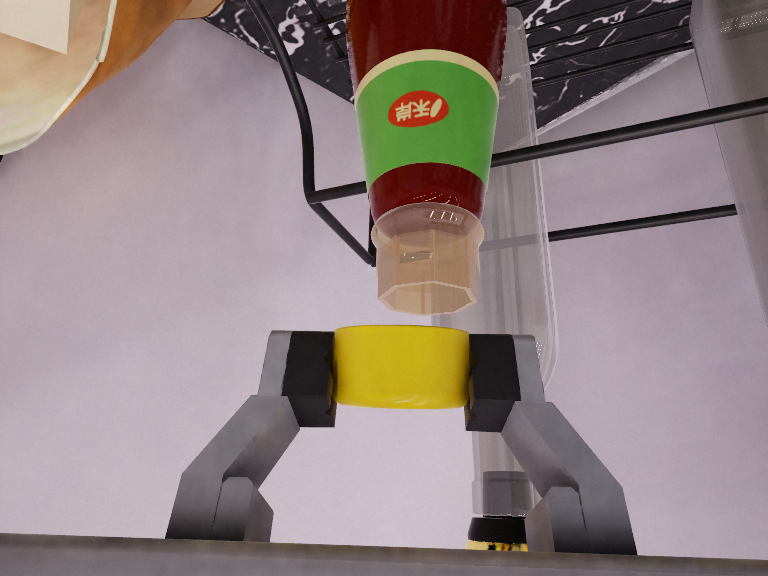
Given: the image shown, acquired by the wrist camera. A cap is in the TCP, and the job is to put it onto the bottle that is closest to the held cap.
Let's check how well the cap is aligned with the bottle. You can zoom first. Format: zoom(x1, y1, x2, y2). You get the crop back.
zoom(220, 220, 490, 490)
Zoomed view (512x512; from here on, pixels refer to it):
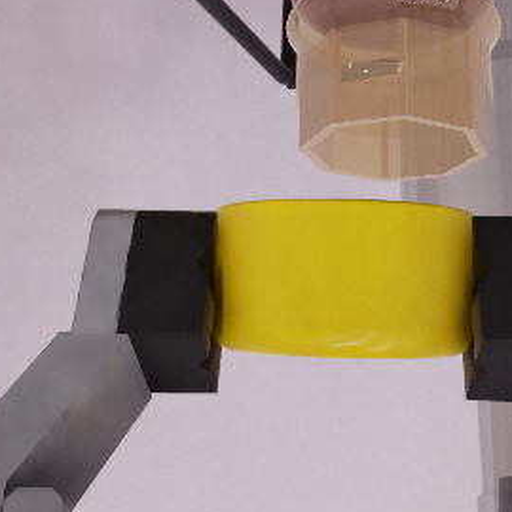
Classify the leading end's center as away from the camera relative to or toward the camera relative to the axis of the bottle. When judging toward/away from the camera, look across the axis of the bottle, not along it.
Toward
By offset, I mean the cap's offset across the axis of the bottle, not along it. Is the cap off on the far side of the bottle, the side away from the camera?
No
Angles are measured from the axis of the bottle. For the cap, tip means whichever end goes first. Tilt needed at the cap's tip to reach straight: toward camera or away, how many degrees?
Away, 12°
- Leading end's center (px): [344, 211]
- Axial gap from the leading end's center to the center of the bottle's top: 12 mm
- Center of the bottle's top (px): [393, 151]
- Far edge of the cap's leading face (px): [347, 222]
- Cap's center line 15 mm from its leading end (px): [342, 336]
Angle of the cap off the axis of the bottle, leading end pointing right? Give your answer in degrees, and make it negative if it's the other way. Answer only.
1
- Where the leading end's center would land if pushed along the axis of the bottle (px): [345, 123]
